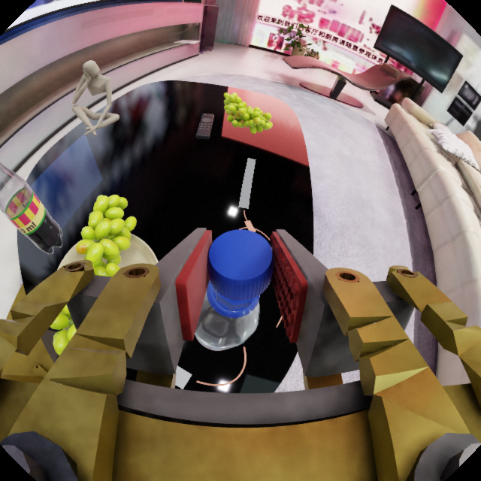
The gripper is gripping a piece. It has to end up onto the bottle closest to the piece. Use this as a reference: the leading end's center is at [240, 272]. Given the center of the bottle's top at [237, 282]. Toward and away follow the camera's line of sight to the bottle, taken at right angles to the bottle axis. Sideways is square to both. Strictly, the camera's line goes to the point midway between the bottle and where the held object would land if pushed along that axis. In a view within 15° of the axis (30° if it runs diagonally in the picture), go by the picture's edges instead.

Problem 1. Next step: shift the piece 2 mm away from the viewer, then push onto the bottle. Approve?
No. That move goes the wrong way. Tilt the piece's rear end 11 degrees to the right and 7 degrees toward the viewer, pivoting on its leading end. Shift the piece 2 mm toward the viewer. Then slide it straight on.
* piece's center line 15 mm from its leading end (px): [240, 254]
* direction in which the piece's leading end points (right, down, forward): [-0.01, 0.65, 0.76]
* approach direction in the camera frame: [-0.15, 0.50, 0.85]
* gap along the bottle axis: 10 mm
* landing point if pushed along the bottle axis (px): [237, 279]
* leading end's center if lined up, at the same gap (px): [240, 275]
